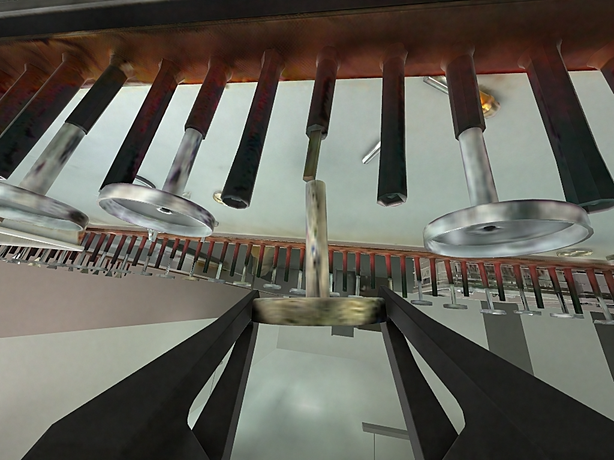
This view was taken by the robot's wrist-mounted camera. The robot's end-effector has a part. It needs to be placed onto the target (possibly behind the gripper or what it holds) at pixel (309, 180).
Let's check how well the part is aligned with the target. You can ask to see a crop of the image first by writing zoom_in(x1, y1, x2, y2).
zoom_in(270, 140, 370, 240)
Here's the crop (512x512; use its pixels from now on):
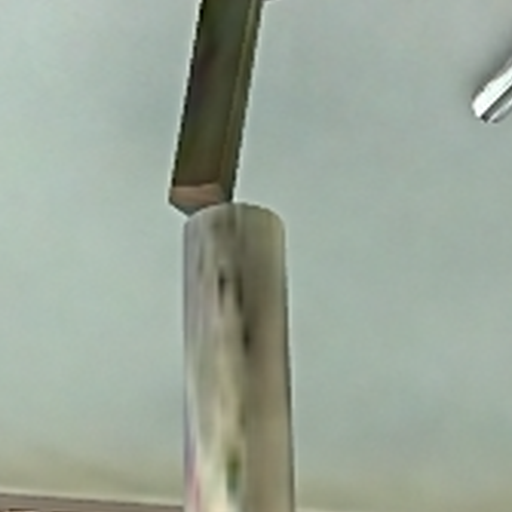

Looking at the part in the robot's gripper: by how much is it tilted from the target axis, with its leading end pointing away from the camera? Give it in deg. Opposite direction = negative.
-1

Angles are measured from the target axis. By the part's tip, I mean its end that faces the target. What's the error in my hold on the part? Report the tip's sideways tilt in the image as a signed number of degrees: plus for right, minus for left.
-6°

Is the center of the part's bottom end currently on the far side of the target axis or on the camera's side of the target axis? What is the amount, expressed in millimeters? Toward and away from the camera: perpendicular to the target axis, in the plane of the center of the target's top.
5.3 mm to the camera's side

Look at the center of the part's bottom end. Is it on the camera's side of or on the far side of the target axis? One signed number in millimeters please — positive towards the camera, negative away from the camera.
5.3
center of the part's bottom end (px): (233, 231)
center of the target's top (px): (200, 205)
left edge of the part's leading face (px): (182, 230)
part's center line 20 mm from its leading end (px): (236, 383)
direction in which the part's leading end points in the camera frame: [0.00, -0.95, 0.33]
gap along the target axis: 6.7 mm
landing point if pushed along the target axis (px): (238, 184)
